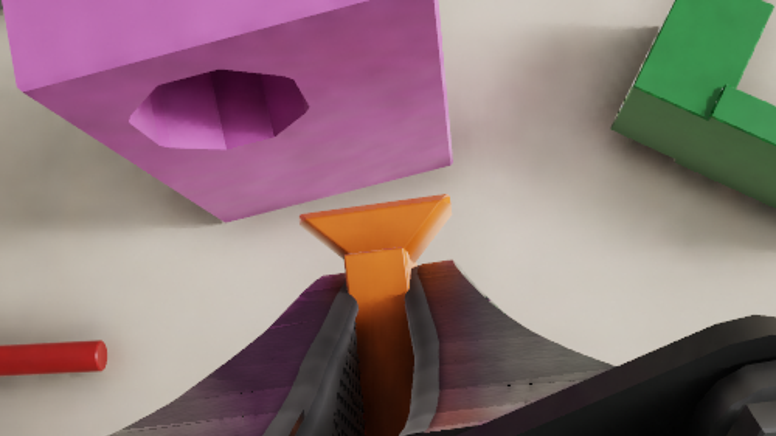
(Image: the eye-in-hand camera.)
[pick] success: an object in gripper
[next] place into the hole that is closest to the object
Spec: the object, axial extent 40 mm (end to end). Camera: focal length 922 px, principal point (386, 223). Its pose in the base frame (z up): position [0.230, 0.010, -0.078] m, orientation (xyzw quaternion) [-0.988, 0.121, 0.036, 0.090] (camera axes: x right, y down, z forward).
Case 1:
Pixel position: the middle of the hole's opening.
(223, 114)
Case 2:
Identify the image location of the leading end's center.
(377, 209)
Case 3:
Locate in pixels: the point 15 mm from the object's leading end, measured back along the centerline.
(392, 325)
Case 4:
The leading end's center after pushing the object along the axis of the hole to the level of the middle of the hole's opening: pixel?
(343, 66)
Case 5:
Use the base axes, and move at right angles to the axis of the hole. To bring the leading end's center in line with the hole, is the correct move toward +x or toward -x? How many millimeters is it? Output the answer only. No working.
-x, 18 mm
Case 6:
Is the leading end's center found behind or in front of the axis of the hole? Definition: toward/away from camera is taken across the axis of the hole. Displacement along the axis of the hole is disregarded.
in front
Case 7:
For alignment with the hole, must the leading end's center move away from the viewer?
yes
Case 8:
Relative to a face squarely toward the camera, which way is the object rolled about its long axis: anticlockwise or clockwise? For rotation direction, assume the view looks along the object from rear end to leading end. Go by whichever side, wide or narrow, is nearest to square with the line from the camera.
anticlockwise
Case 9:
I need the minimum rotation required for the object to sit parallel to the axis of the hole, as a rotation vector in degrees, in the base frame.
[-4, 0, 6]
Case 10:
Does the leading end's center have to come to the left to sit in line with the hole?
yes
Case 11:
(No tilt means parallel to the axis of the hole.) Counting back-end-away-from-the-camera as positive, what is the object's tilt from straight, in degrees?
5 degrees
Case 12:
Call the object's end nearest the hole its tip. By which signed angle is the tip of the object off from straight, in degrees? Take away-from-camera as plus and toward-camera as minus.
-5°
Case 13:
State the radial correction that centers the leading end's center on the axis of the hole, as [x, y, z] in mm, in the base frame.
[-18.3, 0.0, -6.1]
